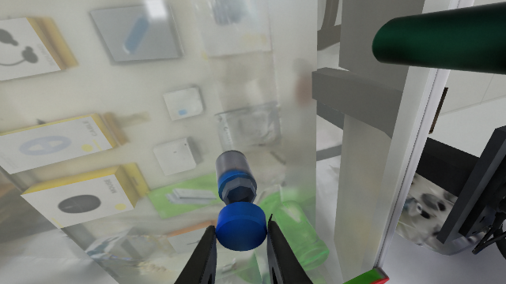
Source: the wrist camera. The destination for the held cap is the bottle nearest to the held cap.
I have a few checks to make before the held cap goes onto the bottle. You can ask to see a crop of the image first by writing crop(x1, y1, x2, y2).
crop(180, 170, 280, 270)
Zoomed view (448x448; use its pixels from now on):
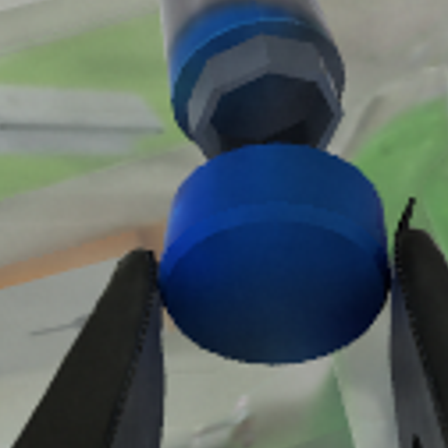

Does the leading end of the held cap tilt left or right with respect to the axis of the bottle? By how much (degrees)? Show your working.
Leading end at (276, 223)
10 mm back along its center line: (275, 298)
If it were straight, that would be at (294, 296)
The difference has a component of 19.0 px left
At about 9.3 px/mm, that's 19.0 / 9.3 = 2.0 mm
Its tail end leans asin(2.0 / 10) = 12° that way, so its leading end points right
Final answer: Right, 12°

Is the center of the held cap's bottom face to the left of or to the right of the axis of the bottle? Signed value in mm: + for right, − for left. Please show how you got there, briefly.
Leading end at (276, 223), bottle at (269, 125)
Gap along the axis ≈ 14.6 mm
Pushed straight on, it lands at (256, 136)
Its miss has a component of 15.6 px left
Scale that way ≈ 7.51 px/mm
Offset = 15.6 / 7.51 = 2.1 mm
Final answer: -2.1

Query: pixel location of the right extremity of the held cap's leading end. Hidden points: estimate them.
(384, 208)

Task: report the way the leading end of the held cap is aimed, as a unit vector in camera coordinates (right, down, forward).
[-0.04, -0.45, 0.89]

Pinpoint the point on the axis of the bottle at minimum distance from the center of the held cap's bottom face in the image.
(291, 210)

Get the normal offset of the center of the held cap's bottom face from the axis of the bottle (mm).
2.5 mm
